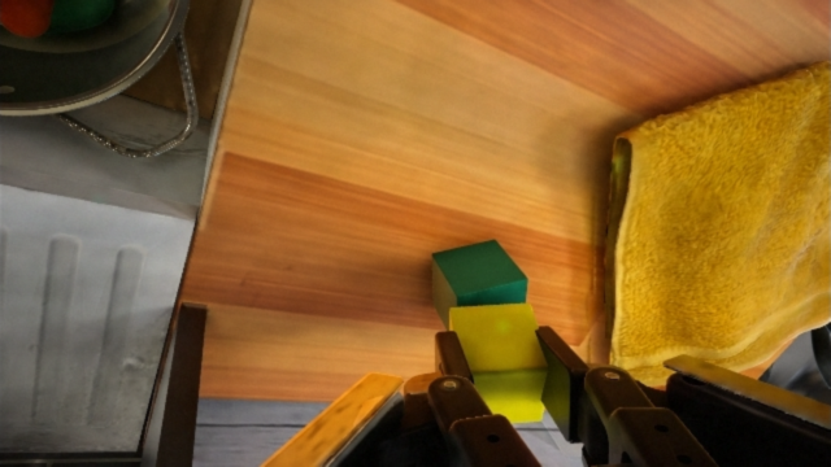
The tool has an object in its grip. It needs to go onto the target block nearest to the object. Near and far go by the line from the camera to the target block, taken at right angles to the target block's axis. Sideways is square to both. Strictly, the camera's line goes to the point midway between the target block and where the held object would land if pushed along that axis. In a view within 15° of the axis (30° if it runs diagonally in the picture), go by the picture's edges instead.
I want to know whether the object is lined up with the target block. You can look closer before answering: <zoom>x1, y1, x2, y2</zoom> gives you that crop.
<zoom>410, 230, 590, 410</zoom>
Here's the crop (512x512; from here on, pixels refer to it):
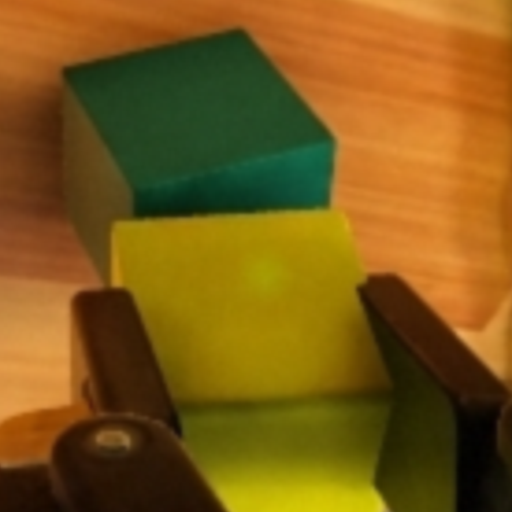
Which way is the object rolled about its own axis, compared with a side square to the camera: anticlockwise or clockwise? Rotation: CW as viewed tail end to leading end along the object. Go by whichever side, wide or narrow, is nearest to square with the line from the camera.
Clockwise
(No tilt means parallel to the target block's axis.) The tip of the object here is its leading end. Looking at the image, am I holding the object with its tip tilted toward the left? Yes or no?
No
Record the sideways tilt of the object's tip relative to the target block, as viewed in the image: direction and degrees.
Right, 14°
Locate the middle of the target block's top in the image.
[234, 246]
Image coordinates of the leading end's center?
[221, 291]
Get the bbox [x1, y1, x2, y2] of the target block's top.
[133, 138, 340, 348]
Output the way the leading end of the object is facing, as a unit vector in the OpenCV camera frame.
[-0.05, -0.58, 0.81]
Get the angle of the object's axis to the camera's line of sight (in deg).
49°
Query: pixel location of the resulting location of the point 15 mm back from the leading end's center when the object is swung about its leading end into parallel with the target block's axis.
[272, 374]
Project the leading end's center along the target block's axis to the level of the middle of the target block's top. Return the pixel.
[201, 261]
